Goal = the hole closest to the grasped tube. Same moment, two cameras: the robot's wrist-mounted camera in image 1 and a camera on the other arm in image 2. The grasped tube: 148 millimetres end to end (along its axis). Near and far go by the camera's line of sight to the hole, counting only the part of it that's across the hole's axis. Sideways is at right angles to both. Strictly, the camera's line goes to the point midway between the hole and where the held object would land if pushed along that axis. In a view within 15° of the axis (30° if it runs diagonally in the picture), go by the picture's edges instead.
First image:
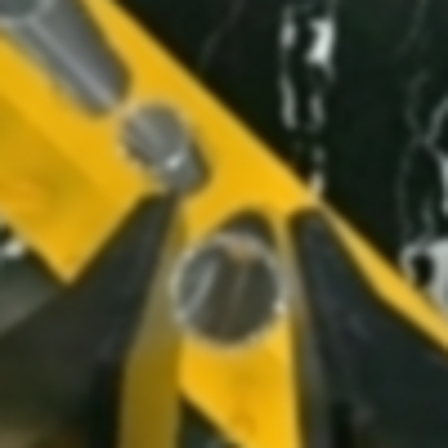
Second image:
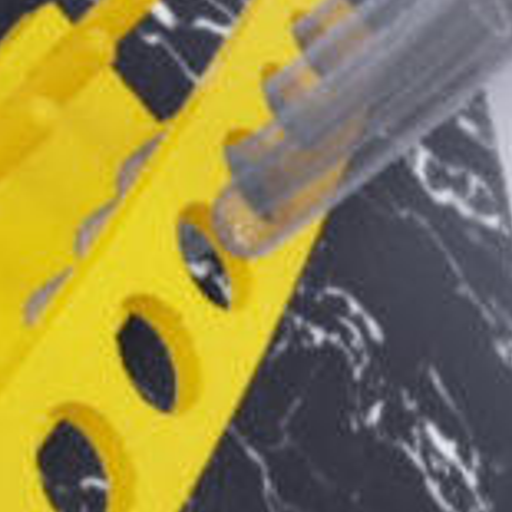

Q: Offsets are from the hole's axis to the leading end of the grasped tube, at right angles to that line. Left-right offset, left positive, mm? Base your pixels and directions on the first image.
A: 3.4 mm
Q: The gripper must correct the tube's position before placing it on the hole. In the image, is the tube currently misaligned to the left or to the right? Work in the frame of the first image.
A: To the left
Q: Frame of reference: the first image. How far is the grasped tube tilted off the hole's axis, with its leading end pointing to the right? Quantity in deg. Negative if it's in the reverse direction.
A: 1
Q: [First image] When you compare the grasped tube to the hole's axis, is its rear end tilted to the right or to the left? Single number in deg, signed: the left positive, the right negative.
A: 1
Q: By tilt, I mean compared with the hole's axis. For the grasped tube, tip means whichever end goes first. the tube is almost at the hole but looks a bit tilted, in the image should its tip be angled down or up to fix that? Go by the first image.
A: its tip should be angled down.
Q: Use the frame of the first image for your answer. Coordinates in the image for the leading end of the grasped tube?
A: x=248, y=236
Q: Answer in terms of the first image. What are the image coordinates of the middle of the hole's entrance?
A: x=260, y=240
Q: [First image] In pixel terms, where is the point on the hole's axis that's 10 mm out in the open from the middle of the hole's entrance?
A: x=261, y=240
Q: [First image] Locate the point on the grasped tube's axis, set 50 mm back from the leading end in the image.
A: x=244, y=246
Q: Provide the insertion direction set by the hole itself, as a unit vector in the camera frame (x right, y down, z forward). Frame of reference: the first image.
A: [-0.03, 0.03, 1.00]
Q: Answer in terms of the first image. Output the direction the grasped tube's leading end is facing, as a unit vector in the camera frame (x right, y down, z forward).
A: [-0.02, -0.03, 1.00]
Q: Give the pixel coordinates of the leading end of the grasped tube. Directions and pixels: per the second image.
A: x=223, y=237
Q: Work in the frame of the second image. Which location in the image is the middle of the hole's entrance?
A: x=216, y=255
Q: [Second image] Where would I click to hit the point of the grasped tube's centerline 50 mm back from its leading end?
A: x=399, y=96
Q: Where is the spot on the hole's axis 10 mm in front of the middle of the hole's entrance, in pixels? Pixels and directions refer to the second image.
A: x=251, y=232
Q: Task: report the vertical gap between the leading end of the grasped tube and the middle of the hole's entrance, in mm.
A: 1.7 mm
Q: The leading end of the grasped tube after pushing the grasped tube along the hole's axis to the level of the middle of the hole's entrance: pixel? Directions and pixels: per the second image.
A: x=217, y=241
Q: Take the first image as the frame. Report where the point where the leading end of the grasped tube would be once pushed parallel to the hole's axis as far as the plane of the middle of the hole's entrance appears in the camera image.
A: x=248, y=236
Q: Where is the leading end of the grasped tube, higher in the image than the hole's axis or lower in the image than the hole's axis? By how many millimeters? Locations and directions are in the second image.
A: Higher, 2.3 mm
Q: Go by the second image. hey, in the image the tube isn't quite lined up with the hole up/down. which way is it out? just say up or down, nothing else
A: up
